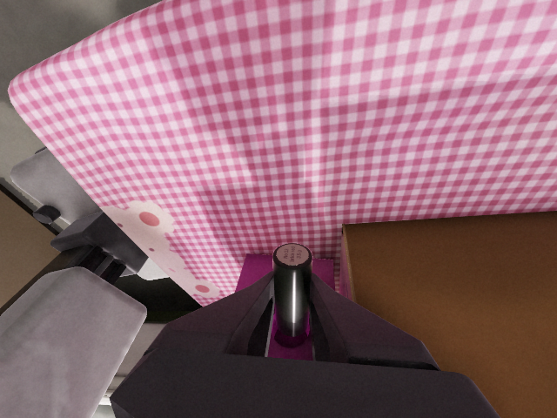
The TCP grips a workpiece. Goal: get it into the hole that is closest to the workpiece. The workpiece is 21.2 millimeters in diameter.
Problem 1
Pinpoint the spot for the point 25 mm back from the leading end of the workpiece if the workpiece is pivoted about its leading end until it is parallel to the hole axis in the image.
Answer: (291, 301)
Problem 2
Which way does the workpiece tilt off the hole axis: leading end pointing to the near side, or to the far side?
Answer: Near side
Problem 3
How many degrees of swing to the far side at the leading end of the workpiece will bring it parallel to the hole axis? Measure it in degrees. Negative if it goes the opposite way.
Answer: 12.7
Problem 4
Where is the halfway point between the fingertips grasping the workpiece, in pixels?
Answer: (292, 281)
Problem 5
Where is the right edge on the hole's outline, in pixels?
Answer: (309, 324)
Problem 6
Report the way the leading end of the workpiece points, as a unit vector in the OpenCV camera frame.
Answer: [0.03, 0.89, 0.46]
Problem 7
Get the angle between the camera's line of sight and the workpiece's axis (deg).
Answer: 34.8°
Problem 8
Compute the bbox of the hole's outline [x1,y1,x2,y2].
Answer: [270, 306, 309, 348]
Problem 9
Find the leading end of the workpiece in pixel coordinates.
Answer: (292, 320)
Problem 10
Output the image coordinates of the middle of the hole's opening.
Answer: (289, 325)
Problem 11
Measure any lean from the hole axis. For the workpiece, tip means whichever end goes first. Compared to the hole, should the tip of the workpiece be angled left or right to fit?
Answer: Right.
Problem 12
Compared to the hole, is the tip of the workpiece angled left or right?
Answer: Left.
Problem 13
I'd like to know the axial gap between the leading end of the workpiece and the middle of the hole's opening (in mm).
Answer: 9.1 mm
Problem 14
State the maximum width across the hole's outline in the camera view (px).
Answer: 42 px
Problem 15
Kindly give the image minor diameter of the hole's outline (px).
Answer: 39 px
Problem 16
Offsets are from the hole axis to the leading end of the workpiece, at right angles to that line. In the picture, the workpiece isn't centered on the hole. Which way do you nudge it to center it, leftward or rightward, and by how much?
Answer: Leftward, 1.6 mm
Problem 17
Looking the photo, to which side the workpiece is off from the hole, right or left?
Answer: Right
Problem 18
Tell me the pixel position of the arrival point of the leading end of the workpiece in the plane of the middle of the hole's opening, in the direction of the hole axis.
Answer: (292, 325)
